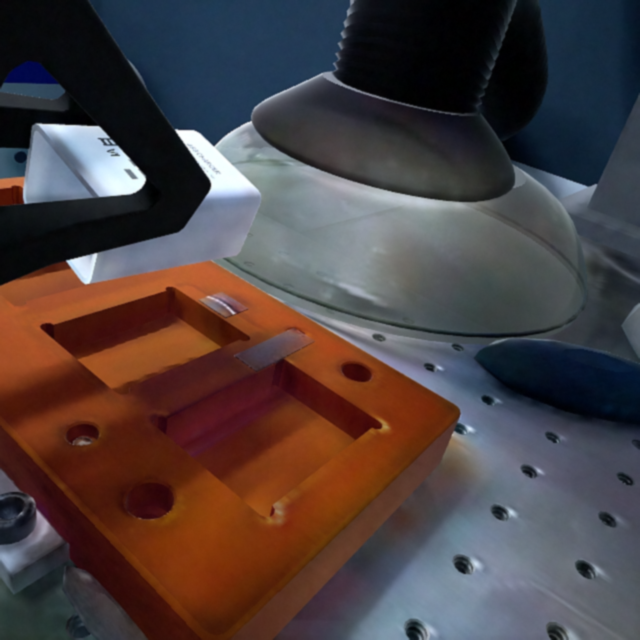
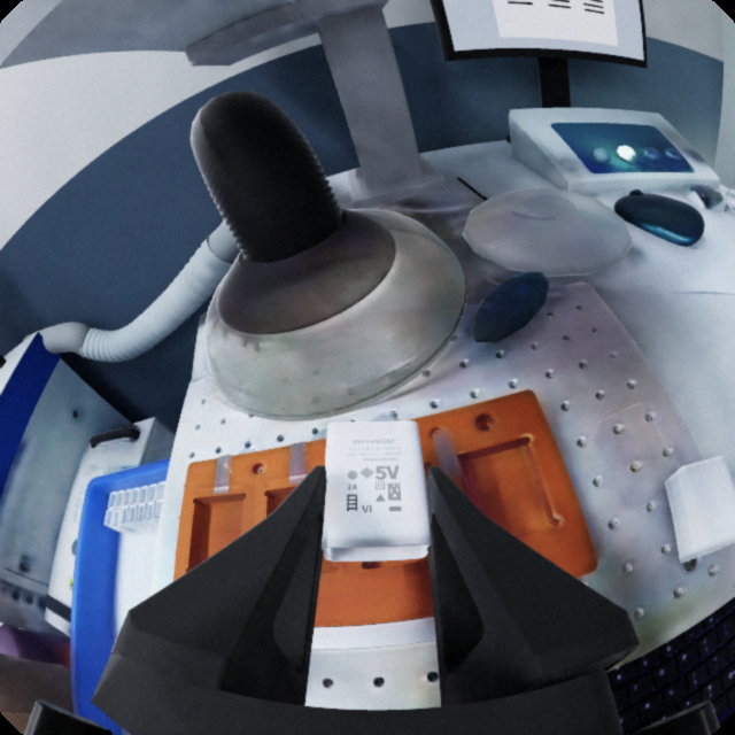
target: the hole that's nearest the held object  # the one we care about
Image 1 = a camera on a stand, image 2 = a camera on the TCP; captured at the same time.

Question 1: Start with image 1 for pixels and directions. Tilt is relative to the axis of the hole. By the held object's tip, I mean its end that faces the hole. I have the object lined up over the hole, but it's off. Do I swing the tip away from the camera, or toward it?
Toward the camera.
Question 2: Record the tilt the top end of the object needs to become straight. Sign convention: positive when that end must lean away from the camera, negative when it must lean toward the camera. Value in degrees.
11°
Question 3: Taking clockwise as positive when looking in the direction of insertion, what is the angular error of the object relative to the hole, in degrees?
4°
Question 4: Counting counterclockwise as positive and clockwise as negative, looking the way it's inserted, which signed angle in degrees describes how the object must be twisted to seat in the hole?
4°
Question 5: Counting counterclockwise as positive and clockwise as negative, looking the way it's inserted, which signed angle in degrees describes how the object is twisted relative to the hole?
-4°
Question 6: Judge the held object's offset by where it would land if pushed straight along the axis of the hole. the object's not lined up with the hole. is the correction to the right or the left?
to the right
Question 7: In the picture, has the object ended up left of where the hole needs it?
Yes
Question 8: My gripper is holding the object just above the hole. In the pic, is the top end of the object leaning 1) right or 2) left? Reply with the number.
1
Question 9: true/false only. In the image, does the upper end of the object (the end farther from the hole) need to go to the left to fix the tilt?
true
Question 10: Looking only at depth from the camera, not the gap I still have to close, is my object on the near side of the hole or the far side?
It's on the far side.
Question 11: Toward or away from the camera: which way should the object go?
Toward the camera
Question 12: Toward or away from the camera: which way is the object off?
Away from the camera
